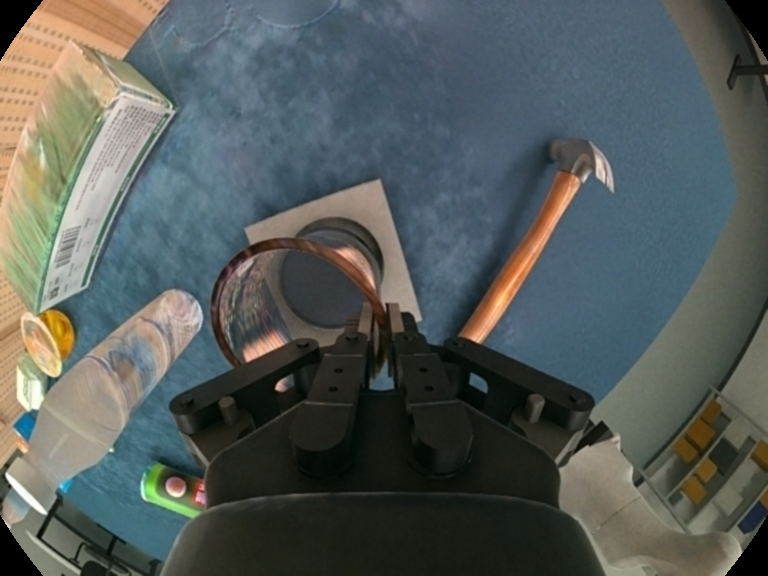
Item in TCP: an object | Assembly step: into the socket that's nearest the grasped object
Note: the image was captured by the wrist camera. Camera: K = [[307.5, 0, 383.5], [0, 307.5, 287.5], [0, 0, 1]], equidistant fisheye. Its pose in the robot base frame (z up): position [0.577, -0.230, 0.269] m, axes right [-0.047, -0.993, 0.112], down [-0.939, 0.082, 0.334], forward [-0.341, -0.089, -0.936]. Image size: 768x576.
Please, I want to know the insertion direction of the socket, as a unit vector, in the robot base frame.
[0.00, 0.00, -1.00]
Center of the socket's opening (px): [334, 268]

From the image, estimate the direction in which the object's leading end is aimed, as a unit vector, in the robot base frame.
[-0.05, -0.13, -0.99]
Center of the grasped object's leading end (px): [328, 279]
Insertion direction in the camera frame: [-0.11, -0.33, 0.94]
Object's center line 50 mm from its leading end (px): [313, 301]

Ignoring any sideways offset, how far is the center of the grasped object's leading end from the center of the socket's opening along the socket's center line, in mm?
Can't tell exactly from this far: roughly 0 to 24 mm. A closer look would settle it.
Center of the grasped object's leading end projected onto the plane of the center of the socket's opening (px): [329, 273]

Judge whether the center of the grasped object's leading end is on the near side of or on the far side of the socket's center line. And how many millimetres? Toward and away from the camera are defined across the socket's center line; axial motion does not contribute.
Far side, 5.3 mm

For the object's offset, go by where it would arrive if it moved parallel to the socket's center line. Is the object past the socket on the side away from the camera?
Yes
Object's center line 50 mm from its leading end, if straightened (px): [324, 304]

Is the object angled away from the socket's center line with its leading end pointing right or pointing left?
Right

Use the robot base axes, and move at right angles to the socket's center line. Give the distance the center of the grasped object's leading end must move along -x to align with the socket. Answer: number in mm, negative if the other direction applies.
-4.3
